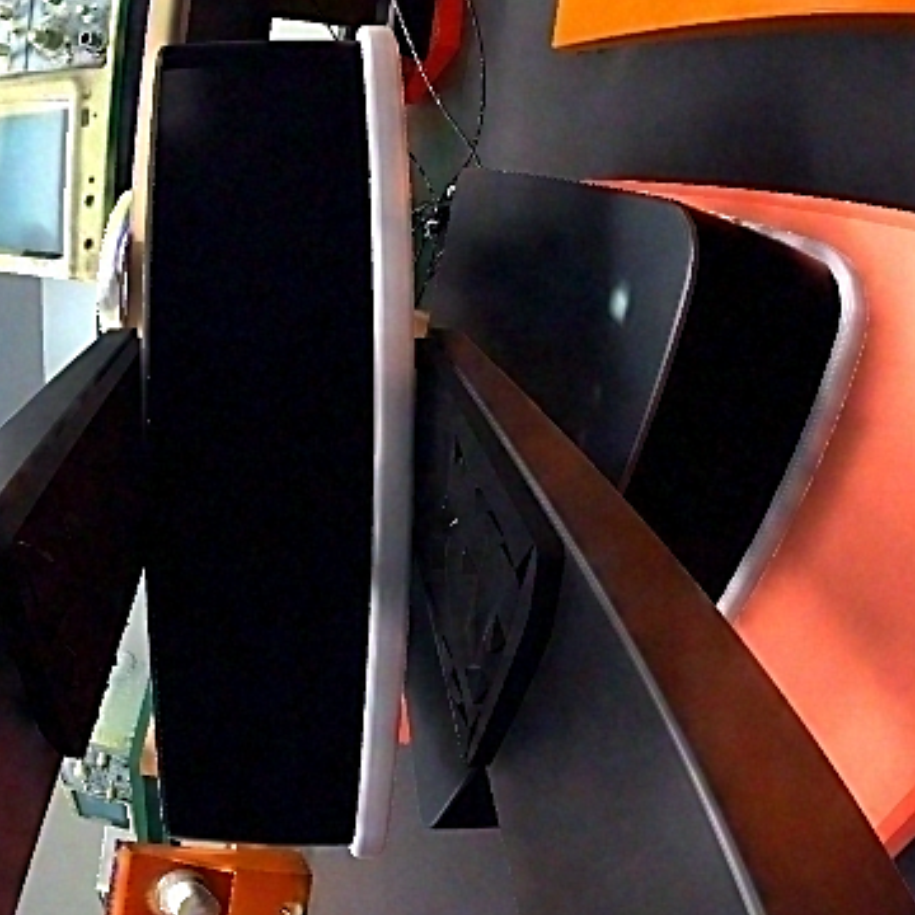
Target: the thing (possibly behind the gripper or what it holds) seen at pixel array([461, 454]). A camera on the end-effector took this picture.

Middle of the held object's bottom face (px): [365, 439]
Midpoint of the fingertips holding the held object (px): [282, 423]
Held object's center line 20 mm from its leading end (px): [260, 439]
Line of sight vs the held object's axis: 83 deg
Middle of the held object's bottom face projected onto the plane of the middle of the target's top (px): [461, 452]

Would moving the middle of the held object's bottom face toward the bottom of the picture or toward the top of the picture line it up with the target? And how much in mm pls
0.3 mm down

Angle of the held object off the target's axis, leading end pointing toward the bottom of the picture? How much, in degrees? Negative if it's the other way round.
-8

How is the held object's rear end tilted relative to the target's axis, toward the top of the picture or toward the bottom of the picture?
Down

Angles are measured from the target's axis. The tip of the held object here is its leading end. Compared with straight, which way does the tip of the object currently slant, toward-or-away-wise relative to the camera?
Toward the camera

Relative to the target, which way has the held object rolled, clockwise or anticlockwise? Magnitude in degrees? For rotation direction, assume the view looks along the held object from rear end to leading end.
23 deg anticlockwise

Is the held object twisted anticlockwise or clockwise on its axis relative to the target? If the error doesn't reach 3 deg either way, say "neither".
Anticlockwise

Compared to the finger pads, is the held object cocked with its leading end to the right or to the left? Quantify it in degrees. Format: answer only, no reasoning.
90 deg right
